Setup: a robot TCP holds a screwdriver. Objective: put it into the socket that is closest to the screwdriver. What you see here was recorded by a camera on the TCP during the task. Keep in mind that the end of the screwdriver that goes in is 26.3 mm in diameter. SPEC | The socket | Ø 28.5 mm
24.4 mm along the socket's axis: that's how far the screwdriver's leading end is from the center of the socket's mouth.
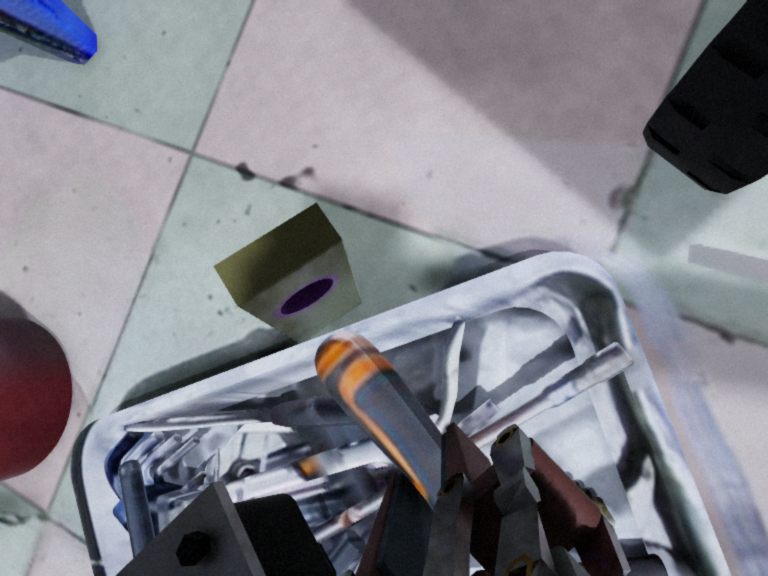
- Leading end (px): [328, 339]
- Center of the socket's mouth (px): [307, 296]
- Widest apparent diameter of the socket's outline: 61 px
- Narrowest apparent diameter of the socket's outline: 18 px
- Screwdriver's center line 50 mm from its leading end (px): [402, 429]
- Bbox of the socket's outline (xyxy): [280, 278, 333, 314]
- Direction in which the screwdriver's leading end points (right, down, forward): [-0.65, -0.71, 0.27]
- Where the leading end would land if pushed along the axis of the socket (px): [299, 295]
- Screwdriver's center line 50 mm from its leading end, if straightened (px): [391, 437]
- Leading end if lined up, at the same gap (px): [334, 338]
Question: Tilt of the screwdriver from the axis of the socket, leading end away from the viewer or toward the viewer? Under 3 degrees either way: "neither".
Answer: Away
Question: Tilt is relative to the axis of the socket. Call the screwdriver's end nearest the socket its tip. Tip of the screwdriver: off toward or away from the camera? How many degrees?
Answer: Away, 4°
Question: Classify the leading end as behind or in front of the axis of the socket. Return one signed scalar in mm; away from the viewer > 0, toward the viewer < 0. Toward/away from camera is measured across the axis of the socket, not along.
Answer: -7
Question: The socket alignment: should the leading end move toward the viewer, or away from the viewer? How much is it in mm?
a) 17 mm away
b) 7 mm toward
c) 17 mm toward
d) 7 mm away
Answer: d
